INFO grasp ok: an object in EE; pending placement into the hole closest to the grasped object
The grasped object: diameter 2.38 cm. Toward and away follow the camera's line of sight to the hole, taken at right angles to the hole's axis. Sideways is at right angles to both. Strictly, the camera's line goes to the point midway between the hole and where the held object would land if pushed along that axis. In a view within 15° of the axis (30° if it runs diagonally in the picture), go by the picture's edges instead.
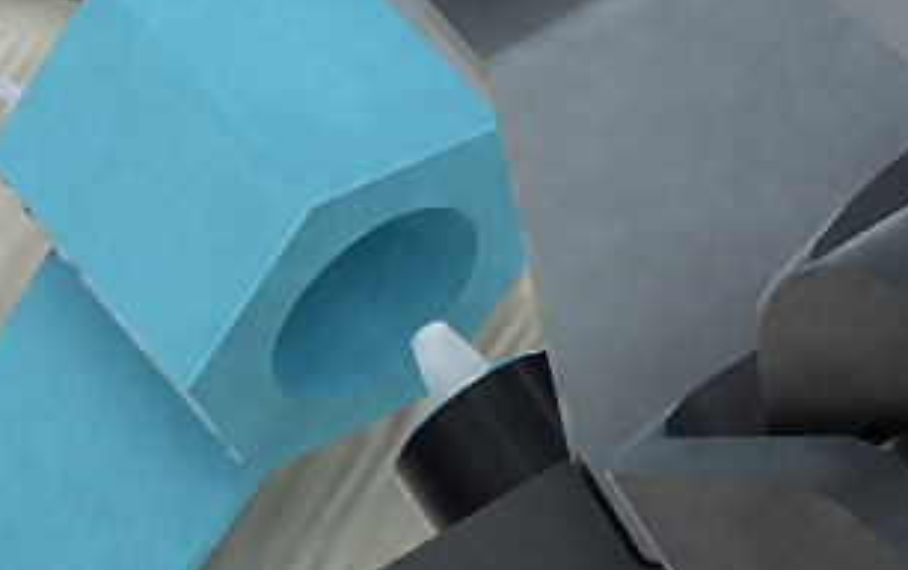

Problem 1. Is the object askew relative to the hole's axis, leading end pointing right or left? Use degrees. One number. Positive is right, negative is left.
7
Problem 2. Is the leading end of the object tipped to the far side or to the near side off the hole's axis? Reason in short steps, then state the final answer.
If it were straight, the object would be seen about 62° from end-on
It's seen about 69° from end-on
Its tail end leans 69 - 62 = 7° to the far side, so its leading end points to the near side
=> Near side
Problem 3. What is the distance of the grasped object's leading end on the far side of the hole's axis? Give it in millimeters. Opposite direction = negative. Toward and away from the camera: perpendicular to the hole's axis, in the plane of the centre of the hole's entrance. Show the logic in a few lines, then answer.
Leading end at (427, 333), hole at (375, 305)
Gap along the axis ≈ 8.4 mm
Pushed straight in, it lands at (382, 284)
Its miss has a component of 10.3 px to the near side
Scale that way ≈ 4.27 px/mm
Offset = 10.3 / 4.27 = 2.4 mm
=> -2.4
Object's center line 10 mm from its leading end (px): (476, 404)
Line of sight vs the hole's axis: 62°
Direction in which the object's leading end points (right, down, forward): [-0.51, -0.74, 0.44]
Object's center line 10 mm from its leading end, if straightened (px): (482, 393)
